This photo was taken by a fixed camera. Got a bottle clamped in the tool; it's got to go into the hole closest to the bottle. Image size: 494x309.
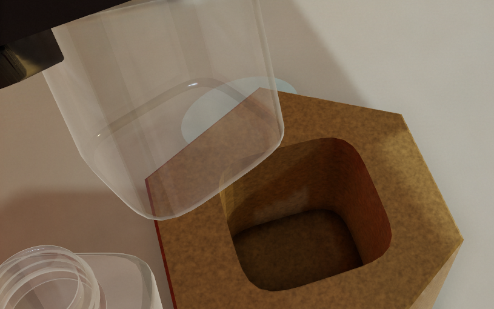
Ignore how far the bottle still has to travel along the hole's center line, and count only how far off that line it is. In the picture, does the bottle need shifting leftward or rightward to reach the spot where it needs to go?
It needs shifting rightward.
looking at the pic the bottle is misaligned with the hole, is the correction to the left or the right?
to the right
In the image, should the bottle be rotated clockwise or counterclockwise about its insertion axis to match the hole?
clockwise
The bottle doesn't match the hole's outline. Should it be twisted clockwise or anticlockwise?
clockwise
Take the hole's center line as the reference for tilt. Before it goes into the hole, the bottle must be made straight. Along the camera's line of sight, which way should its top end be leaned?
Toward the camera
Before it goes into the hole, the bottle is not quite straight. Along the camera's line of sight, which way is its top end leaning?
Away from the camera
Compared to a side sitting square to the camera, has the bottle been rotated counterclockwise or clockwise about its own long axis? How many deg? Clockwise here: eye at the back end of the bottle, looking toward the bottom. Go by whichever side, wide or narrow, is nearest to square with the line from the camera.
counterclockwise, 22°
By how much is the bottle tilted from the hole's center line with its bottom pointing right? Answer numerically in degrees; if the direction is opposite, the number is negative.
+9
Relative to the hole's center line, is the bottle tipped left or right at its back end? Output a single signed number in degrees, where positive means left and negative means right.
+9
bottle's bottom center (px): [186, 149]
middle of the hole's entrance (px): [304, 208]
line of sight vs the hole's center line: 29°
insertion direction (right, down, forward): [-0.13, 0.64, 0.76]
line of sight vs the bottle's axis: 48°
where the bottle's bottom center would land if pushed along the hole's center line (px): [194, 203]
